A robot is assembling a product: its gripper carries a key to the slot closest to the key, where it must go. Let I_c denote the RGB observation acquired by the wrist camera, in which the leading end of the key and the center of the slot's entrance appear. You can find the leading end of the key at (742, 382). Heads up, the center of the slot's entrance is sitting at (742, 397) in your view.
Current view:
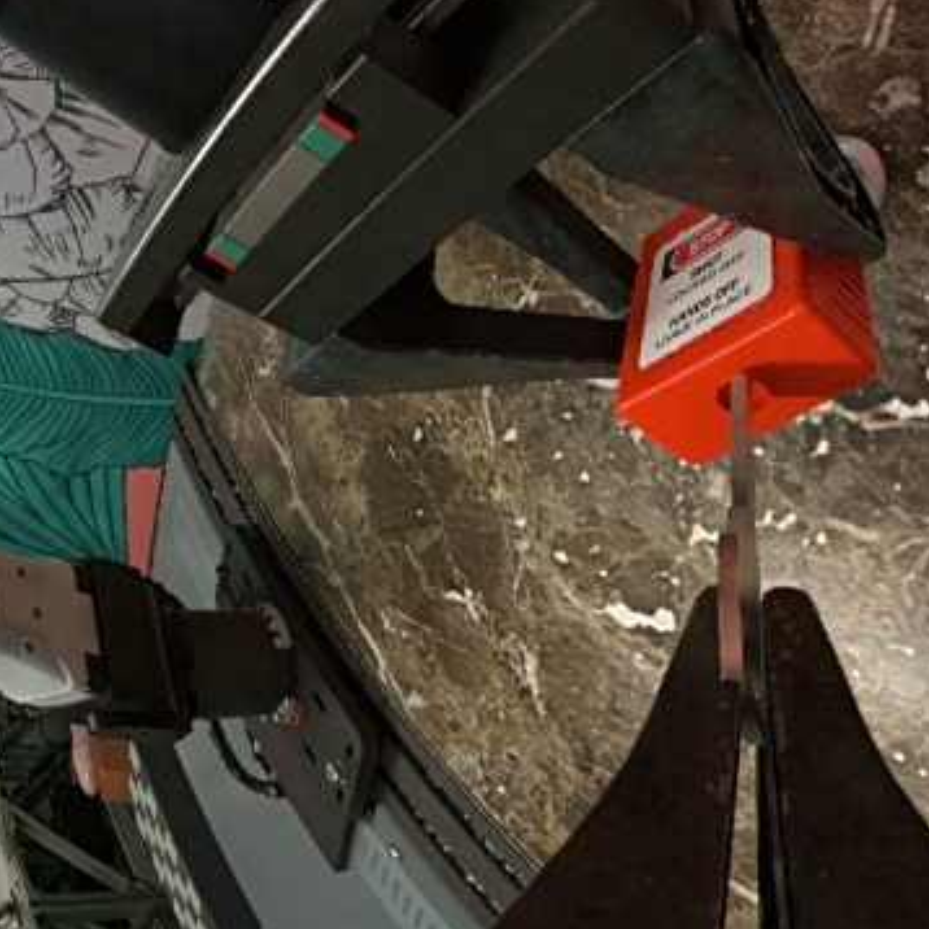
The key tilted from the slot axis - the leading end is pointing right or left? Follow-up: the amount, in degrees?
1° left
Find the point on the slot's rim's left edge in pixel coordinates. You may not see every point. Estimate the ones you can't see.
(715, 396)
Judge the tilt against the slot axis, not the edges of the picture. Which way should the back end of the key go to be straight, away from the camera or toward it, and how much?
Away from the camera, 7 degrees.
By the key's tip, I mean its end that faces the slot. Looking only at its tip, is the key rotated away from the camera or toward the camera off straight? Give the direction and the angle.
Away from the camera, 7°
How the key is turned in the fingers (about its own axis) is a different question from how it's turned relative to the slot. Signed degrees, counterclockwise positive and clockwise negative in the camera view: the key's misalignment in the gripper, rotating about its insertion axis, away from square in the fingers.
11°
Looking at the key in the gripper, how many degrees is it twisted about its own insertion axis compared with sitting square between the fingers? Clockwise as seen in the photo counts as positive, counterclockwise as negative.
-11°
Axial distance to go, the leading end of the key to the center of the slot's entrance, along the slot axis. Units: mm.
1.3 mm
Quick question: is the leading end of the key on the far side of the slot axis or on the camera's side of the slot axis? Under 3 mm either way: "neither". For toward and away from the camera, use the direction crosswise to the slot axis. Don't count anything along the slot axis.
camera's side
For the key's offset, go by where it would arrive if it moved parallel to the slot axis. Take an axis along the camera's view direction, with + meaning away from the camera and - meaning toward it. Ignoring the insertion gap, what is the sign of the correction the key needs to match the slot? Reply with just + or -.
+
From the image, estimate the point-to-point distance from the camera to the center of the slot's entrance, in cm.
13.0 cm
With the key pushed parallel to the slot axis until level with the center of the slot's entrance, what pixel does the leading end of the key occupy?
(742, 375)
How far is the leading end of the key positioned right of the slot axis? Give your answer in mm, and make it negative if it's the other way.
-0.2
